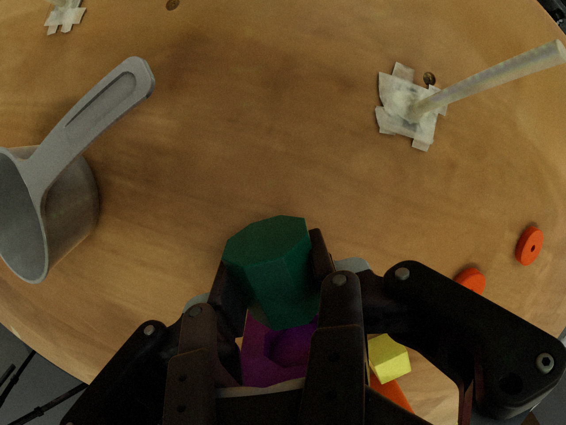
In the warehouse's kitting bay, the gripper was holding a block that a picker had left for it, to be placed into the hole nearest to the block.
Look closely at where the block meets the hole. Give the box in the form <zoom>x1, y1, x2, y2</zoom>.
<zoom>160, 225, 360, 425</zoom>
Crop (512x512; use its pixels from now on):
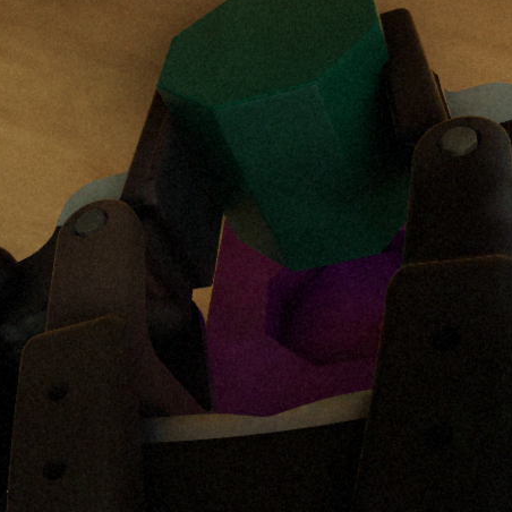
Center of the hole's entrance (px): (352, 288)
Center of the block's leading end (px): (331, 192)
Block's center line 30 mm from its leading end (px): (282, 69)
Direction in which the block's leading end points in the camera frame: [0.29, 0.88, 0.39]
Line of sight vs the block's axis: 48°
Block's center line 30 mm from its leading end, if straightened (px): (279, 64)
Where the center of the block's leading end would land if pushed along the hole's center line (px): (363, 270)

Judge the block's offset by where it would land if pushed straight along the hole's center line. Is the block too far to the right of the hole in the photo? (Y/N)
Y

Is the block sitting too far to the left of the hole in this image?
No

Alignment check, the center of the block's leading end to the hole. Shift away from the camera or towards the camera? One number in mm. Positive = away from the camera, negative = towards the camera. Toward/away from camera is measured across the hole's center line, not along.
-4

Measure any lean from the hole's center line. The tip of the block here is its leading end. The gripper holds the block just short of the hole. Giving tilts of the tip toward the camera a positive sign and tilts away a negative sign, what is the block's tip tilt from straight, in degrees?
-4°

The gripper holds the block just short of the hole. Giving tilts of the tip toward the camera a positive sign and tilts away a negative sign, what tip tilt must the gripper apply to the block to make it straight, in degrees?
+4°
